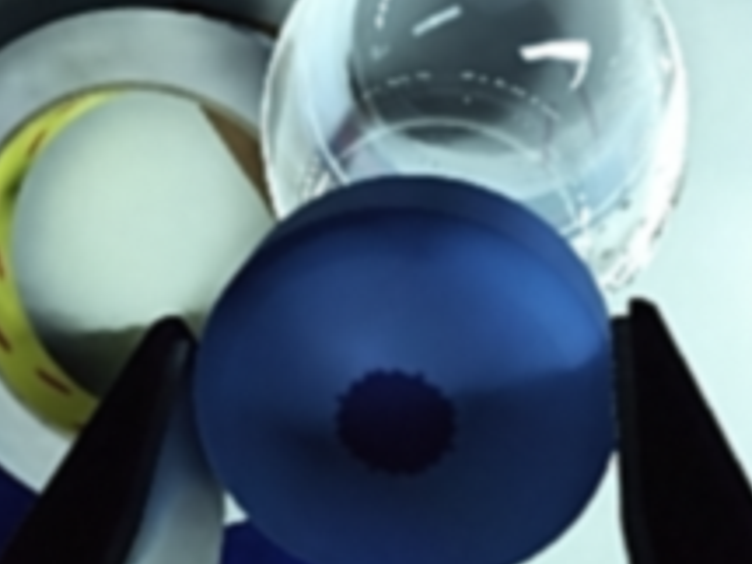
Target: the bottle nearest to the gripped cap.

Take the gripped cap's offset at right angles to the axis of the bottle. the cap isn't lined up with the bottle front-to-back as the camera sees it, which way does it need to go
forward, toward the camera
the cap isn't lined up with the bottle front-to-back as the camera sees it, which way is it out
back, away from the camera
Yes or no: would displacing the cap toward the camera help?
Yes
